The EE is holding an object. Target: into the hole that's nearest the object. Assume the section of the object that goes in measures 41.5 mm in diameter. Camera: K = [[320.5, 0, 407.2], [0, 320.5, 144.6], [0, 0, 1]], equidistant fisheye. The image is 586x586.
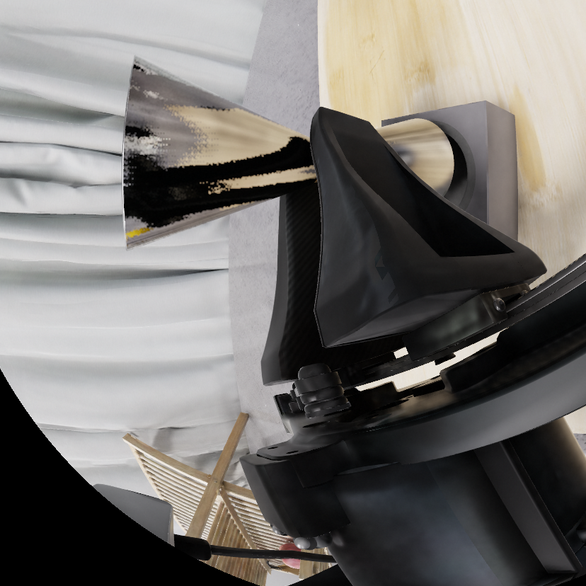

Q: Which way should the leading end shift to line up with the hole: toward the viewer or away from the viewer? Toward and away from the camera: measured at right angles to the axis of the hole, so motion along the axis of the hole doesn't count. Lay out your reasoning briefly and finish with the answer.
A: Leading end at (414, 164), hole at (426, 175)
Gap along the axis ≈ 5.9 mm
Pushed straight in, it lands at (422, 165)
Its miss has a component of 4.8 px away from the viewer
Scale that way ≈ 1.73 px/mm
Offset = 4.8 / 1.73 = 2.8 mm
=> toward
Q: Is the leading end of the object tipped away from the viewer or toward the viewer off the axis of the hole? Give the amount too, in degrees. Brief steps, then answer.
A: Leading end at (414, 164)
50 mm back along its center line: (322, 162)
If it were straight, that would be at (320, 155)
The difference has a component of 2.2 px toward the viewer
At about 1.64 px/mm, that's 2.2 / 1.64 = 1.3 mm
Its tail end leans asin(1.3 / 50) = 1° that way, so its leading end points away from the viewer
=> away, 1°
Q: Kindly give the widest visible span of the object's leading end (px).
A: 92 px
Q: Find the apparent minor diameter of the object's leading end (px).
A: 73 px
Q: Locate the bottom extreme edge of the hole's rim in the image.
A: (422, 222)
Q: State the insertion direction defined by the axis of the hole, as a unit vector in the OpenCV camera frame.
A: [0.65, 0.11, 0.75]
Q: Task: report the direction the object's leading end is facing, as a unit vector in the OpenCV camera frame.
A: [0.63, 0.06, 0.77]
